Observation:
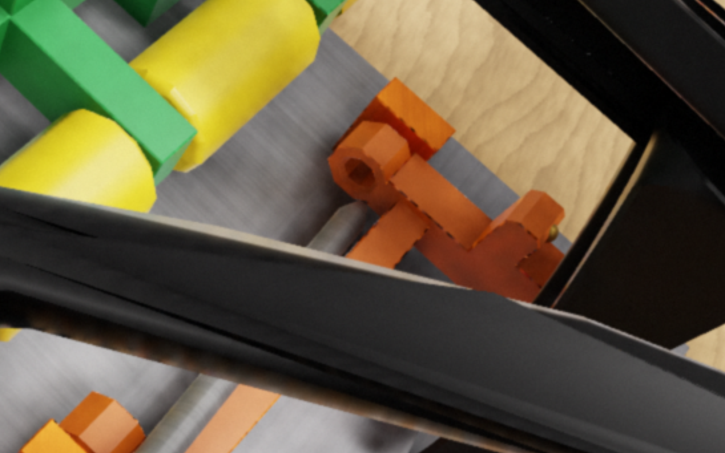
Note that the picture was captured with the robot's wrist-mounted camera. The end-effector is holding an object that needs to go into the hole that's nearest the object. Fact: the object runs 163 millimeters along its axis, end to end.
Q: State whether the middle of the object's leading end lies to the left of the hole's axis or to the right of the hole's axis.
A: Right
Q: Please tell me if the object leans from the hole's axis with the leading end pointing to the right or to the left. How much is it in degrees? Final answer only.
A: 2° left
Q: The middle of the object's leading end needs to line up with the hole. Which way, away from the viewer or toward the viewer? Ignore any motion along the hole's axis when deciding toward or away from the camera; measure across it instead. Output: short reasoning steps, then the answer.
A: Leading end at (361, 205), hole at (357, 174)
Gap along the axis ≈ 3.2 mm
Pushed straight in, it lands at (370, 196)
Its miss has a component of 7.3 px away from the viewer
Scale that way ≈ 3.26 px/mm
Offset = 7.3 / 3.26 = 2.2 mm
So: Toward
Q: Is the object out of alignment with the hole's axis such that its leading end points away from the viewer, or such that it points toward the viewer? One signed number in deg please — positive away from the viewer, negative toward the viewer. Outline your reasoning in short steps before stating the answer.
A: If it were straight, the object would be seen about 52° from end-on
It's seen about 40° from end-on
Its tail end leans 52 - 40 = 12° toward the viewer, so its leading end points away from the viewer
So: 12
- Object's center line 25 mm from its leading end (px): (304, 275)
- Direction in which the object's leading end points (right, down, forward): [0.56, -0.54, 0.63]
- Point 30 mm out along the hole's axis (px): (267, 268)
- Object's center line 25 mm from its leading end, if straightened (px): (287, 284)
